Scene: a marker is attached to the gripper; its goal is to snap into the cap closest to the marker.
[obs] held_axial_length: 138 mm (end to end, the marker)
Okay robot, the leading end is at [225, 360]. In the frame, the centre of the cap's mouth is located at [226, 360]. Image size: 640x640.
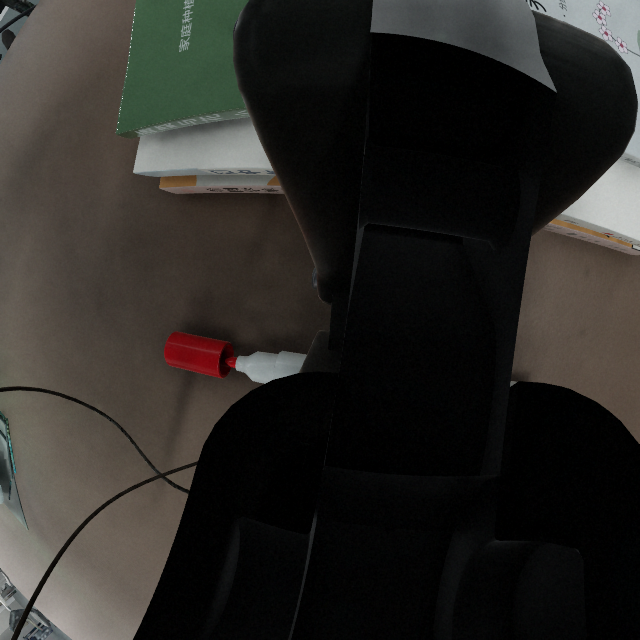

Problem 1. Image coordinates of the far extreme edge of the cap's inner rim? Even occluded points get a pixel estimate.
[232, 361]
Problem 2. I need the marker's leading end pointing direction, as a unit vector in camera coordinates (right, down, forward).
[-0.98, -0.13, 0.14]
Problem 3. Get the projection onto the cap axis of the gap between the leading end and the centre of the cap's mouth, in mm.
1.3 mm
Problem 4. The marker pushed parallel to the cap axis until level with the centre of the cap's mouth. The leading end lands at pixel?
[223, 360]
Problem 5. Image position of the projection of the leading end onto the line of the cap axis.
[229, 360]
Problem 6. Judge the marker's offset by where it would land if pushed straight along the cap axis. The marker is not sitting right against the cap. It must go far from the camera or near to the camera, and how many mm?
Far from the camera, by 3.6 mm.
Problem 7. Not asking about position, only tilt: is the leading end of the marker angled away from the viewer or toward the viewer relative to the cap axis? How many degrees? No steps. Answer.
Toward, 0.4 deg
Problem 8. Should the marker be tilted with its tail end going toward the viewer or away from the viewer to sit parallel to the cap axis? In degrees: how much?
Toward, 0.4 deg
